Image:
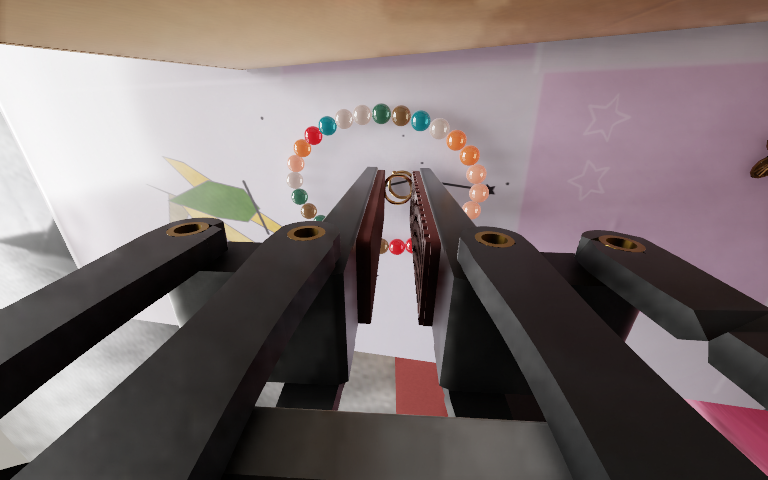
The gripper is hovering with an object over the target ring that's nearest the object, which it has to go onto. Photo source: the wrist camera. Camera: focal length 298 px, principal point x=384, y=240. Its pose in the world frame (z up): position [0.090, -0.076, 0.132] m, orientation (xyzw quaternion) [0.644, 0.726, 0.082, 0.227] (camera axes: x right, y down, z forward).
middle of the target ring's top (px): x=401, y=184
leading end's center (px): x=398, y=188
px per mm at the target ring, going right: 2.3
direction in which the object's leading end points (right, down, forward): [0.04, -0.23, 0.97]
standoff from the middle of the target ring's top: 6.8 mm
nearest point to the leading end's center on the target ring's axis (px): x=398, y=188
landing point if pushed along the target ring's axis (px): x=401, y=184
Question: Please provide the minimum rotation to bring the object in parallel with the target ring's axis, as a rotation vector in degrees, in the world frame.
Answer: [10, 13, 0]
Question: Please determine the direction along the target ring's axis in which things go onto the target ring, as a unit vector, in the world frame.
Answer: [0.00, 0.00, -1.00]
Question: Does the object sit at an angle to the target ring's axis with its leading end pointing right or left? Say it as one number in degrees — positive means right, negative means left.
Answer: -10
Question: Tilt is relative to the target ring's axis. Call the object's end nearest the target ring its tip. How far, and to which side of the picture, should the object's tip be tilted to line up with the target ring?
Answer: 10° to the right
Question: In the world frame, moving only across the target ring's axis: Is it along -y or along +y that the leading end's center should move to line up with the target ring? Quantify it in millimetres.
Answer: 0.2 mm -y
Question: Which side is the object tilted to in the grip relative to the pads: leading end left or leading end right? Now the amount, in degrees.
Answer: Hard to tell from this view: probably between 18° left and 22° right. I'd look again from closer, or from another side.
